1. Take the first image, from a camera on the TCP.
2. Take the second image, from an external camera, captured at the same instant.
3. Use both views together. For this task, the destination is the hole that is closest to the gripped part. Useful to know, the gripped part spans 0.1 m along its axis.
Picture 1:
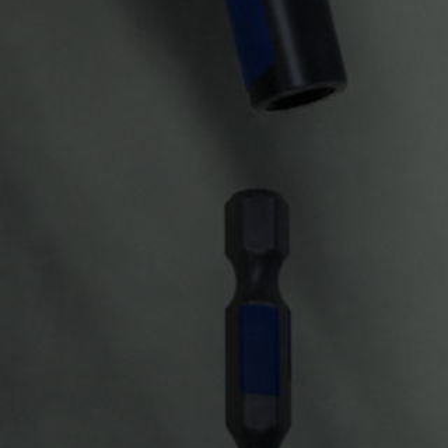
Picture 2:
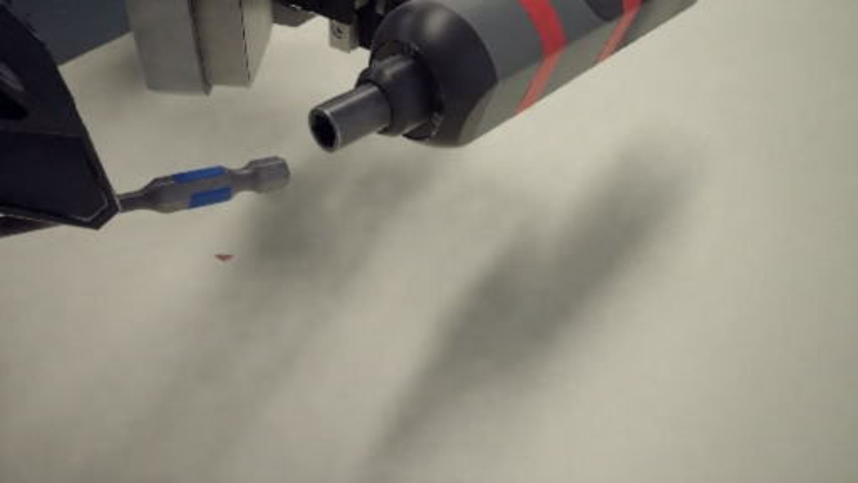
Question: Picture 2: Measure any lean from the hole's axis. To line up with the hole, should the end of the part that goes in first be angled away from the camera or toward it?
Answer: away
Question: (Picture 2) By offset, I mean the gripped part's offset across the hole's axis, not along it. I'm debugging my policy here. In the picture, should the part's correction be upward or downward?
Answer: Upward
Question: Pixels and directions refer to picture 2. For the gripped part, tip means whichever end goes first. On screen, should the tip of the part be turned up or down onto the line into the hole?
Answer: up
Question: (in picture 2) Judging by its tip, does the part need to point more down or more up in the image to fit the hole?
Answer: up
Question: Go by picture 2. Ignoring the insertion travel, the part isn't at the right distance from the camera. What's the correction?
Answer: Bring it closer to the camera.
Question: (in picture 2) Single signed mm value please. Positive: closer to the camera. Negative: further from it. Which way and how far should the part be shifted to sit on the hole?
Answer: 9
